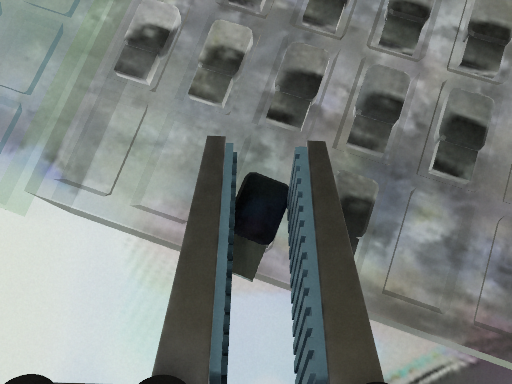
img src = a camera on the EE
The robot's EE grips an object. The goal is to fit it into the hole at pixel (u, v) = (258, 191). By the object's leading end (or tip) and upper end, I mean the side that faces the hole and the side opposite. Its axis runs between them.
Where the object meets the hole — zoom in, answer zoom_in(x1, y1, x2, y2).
zoom_in(100, 74, 410, 384)
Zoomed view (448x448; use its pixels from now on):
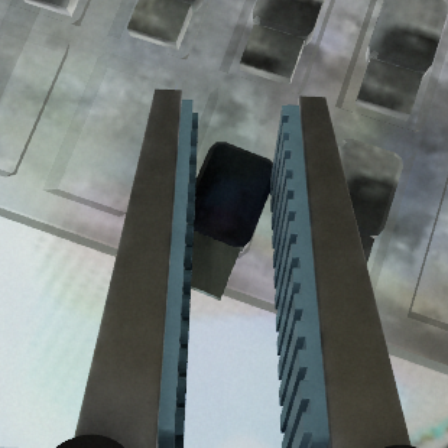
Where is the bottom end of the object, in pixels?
[219, 223]
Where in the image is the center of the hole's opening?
[228, 170]
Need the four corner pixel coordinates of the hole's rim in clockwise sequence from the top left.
[213, 85], [296, 112], [245, 260], [158, 230]
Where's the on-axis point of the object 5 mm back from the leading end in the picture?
[219, 217]
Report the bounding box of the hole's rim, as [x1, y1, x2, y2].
[158, 85, 296, 260]
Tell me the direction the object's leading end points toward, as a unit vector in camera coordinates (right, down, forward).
[-0.03, 0.29, 0.96]
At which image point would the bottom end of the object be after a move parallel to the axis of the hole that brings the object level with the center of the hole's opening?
[221, 229]
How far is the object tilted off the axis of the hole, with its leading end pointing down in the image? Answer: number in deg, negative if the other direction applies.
3
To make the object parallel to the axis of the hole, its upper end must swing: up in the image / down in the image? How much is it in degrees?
Down, 3 degrees
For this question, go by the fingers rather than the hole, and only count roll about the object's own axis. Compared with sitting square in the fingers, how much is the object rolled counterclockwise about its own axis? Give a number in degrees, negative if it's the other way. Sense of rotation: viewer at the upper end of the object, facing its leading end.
-20
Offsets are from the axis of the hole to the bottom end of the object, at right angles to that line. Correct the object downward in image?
No
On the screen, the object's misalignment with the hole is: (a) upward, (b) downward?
(b) downward
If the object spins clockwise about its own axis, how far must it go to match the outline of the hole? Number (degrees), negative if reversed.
-2
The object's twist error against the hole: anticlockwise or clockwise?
The twist error is clockwise.
